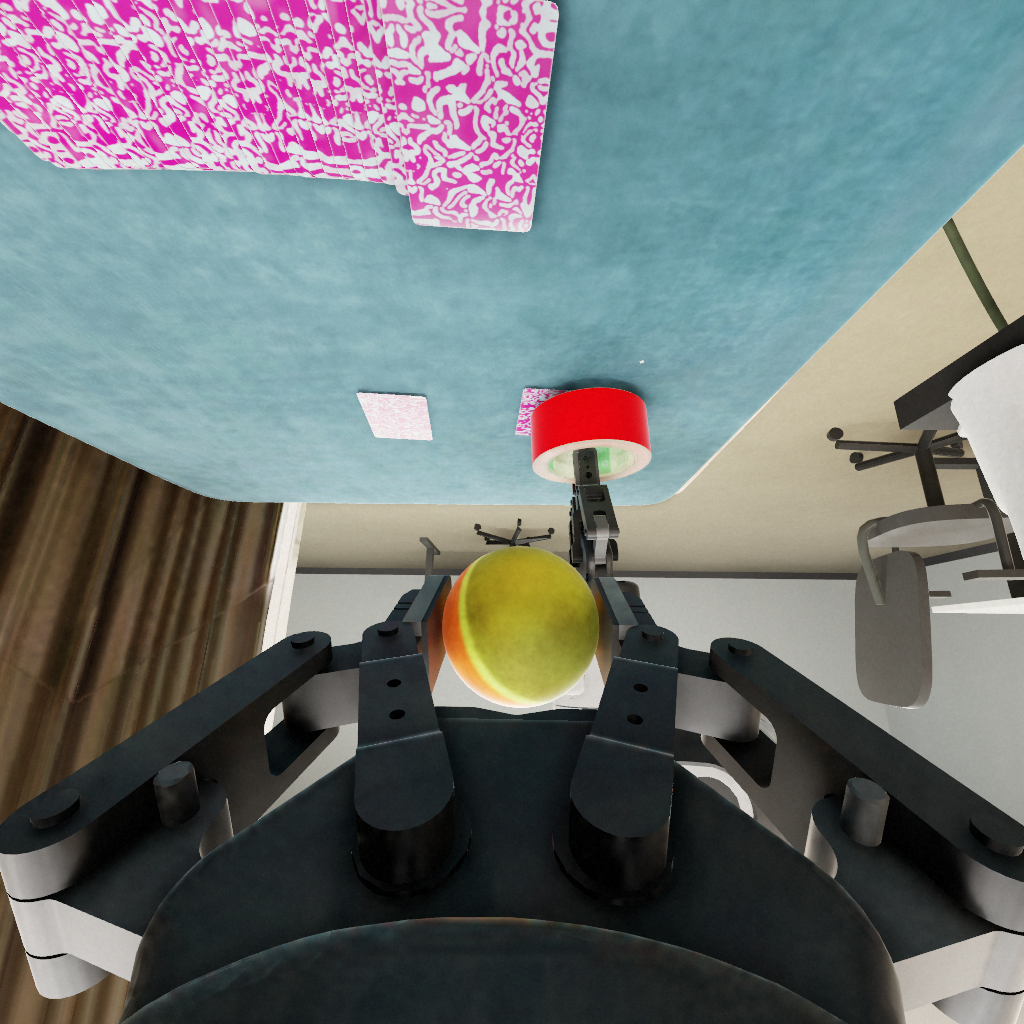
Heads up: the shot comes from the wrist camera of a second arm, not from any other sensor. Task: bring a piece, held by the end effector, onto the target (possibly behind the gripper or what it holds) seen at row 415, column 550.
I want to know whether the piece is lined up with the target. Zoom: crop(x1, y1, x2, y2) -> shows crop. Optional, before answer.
crop(440, 250, 740, 550)
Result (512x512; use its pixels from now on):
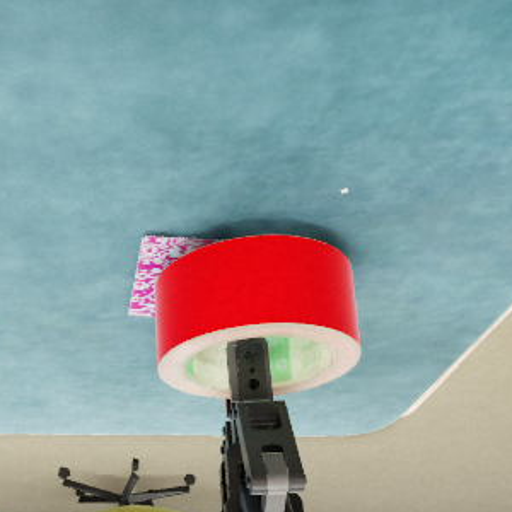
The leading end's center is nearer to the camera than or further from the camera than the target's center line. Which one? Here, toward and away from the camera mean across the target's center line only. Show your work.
Leading end at [251, 284], target at [189, 282]
Gap along the axis ≈ 7.0 mm
Pushed straight on, it lands at [250, 272]
Its miss has a component of 6.9 px nearer to the camera
Scale that way ≈ 0.92 px/mm
Offset = 6.9 / 0.92 = 7.5 mm
Answer: nearer
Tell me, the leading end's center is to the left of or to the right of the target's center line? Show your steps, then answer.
Leading end at [251, 284], target at [189, 282]
Gap along the axis ≈ 7.0 mm
Pushed straight on, it lands at [250, 272]
Its miss has a component of 62.1 px to the right
Scale that way ≈ 1.92 px/mm
Offset = 62.1 / 1.92 = 32.3 mm
Answer: right
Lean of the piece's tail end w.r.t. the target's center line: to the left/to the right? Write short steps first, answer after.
Leading end at [251, 284]
30 mm back along its center line: [255, 338]
If it were straight, that would be at [253, 338]
The difference has a component of 2.4 px to the right
At about 2.0 px/mm, that's 2.4 / 2.0 = 1.2 mm
Its tail end leans asin(1.2 / 30) = 2° that way, so its leading end points to the left
Answer: right
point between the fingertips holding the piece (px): [244, 358]
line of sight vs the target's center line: 62°
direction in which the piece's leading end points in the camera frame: [-0.03, -0.96, 0.27]
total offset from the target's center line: 33.3 mm
